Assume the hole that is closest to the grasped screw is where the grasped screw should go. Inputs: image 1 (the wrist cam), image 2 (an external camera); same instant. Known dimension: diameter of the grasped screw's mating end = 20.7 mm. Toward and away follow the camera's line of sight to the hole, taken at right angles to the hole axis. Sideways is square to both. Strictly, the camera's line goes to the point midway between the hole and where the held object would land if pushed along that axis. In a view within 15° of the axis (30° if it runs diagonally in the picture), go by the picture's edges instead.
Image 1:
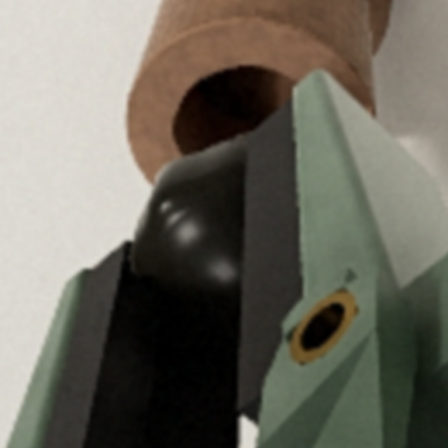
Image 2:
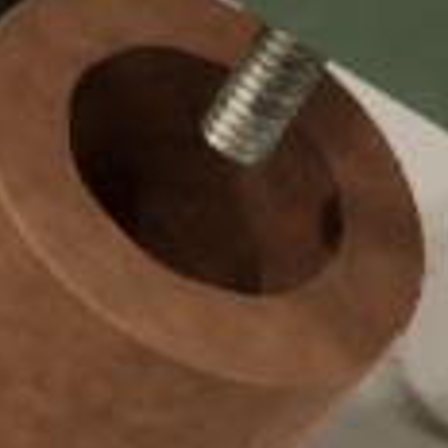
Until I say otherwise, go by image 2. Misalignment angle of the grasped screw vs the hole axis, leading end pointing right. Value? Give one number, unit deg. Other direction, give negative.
5

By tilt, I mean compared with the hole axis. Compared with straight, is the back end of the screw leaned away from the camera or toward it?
Away from the camera

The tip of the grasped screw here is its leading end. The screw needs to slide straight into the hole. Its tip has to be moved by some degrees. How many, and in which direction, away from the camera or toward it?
6 degrees, away from the camera.

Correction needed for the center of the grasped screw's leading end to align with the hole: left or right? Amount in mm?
left, 0.3 mm
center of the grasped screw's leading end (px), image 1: (249, 149)
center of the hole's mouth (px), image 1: (249, 133)
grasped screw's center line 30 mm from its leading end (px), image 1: (239, 256)
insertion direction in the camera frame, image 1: [0.09, -0.45, 0.89]
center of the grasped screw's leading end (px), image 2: (235, 136)
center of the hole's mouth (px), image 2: (207, 167)
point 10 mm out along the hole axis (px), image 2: (270, 85)
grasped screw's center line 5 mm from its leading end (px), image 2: (266, 88)
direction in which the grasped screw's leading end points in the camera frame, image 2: [-0.39, 0.72, 0.58]
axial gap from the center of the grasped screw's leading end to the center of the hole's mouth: 4.1 mm
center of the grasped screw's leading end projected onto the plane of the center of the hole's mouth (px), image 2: (210, 168)
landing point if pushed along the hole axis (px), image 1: (251, 134)

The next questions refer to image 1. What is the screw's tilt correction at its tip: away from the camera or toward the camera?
The tip needs 7° toward the camera.

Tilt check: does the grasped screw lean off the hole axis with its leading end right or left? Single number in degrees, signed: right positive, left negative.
-1
